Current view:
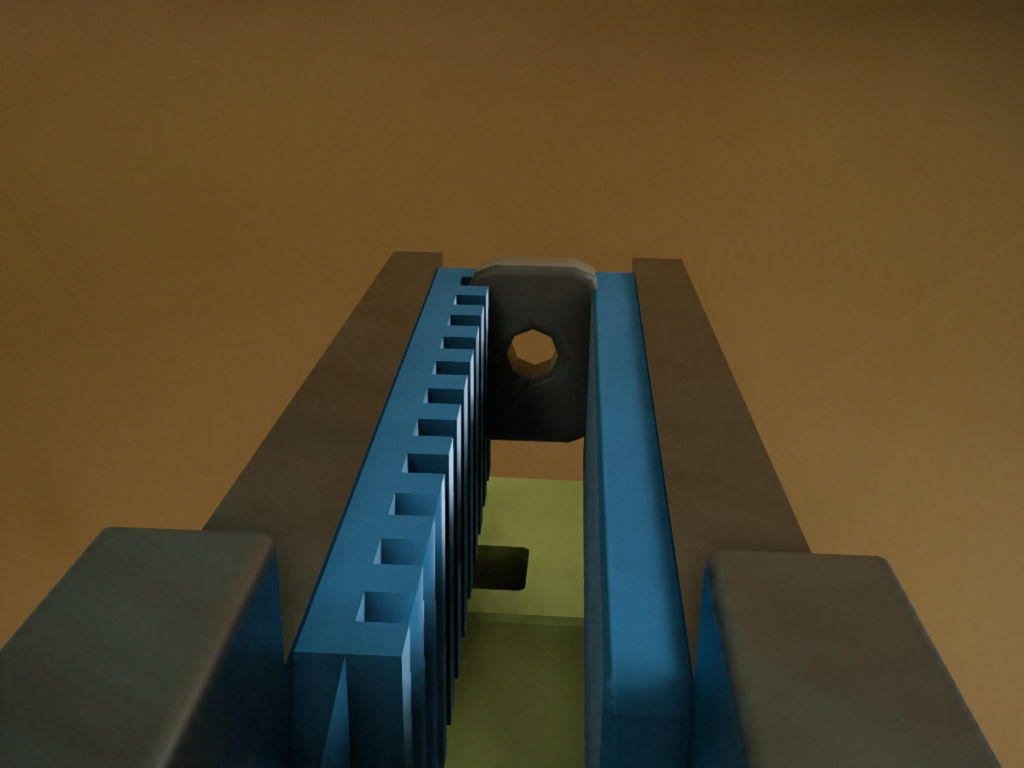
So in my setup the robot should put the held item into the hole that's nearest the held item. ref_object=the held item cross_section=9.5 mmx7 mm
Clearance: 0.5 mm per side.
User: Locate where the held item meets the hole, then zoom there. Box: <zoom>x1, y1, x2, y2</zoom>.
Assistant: <zoom>330, 198, 900, 768</zoom>
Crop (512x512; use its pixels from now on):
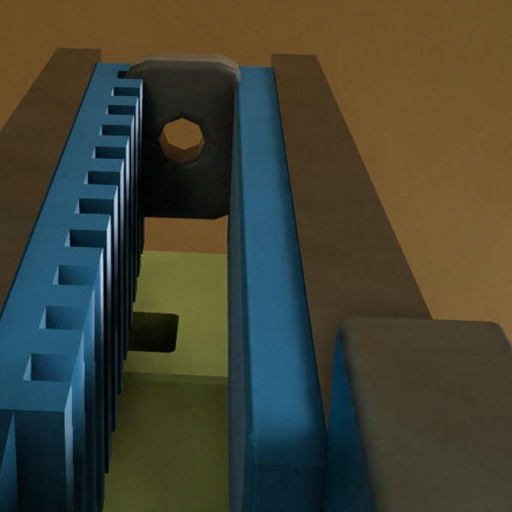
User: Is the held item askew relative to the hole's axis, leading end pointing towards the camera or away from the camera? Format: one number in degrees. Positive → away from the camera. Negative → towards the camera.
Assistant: -3
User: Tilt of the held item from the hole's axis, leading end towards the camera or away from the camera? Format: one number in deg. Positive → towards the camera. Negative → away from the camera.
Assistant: 3
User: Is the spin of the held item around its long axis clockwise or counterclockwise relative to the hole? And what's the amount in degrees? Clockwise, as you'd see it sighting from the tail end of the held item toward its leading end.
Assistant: 0°
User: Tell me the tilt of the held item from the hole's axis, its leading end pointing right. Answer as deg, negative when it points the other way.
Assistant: 0
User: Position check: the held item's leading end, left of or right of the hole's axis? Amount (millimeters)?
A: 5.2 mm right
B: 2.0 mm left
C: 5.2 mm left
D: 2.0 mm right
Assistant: A
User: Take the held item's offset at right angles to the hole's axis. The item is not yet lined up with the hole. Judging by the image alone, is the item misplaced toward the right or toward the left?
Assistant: Toward the right
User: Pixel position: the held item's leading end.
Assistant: (180, 209)
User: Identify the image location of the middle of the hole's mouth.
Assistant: (115, 329)
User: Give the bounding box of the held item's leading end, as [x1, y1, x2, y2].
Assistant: [121, 197, 237, 222]
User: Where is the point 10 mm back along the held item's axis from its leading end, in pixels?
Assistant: (184, 88)
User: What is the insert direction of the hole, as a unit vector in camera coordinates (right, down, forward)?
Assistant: [-0.03, 0.96, 0.26]
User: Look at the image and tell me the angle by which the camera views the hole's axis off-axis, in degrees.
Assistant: 66
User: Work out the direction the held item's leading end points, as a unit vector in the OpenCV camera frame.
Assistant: [-0.02, 0.98, 0.20]
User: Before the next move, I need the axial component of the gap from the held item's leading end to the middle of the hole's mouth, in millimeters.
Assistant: 10.7
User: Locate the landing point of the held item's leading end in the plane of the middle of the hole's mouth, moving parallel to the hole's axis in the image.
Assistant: (176, 330)
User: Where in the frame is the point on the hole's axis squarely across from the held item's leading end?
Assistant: (117, 208)
